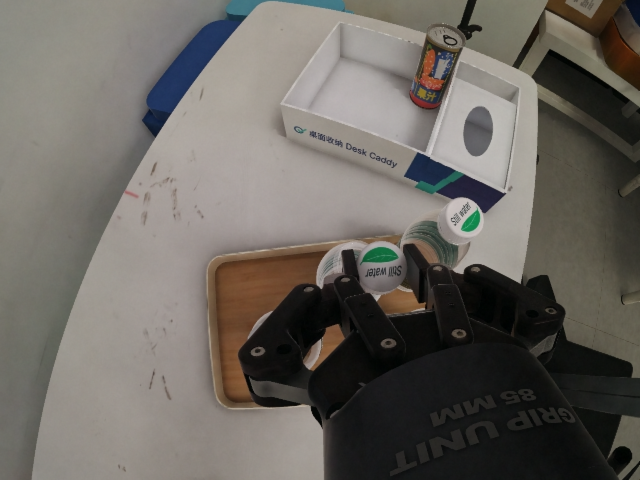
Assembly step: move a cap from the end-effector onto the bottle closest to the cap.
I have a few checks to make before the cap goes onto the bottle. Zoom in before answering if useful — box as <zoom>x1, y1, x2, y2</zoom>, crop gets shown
<zoom>290, 210, 420, 340</zoom>
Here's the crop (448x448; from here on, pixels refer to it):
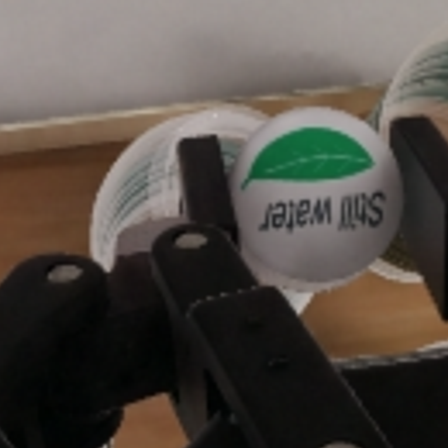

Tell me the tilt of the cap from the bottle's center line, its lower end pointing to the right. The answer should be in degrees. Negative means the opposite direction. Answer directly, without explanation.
2

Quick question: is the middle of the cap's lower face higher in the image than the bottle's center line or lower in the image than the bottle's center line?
lower

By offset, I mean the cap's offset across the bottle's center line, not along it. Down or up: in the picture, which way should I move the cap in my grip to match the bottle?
up
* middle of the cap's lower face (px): (307, 206)
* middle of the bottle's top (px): (232, 168)
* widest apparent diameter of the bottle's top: 133 px
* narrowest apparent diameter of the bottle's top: 128 px
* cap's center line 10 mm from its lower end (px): (313, 198)
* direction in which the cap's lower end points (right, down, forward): [0.06, 0.25, 0.97]
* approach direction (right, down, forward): [0.03, 0.29, 0.96]
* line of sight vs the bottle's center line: 14°

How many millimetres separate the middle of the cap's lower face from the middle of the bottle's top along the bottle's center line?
Can't tell exactly when looking along the axis: about 0 to 7 mm. A look from the side would help.
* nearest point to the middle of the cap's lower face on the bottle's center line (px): (233, 164)
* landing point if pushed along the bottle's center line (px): (305, 209)
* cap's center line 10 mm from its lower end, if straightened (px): (315, 195)
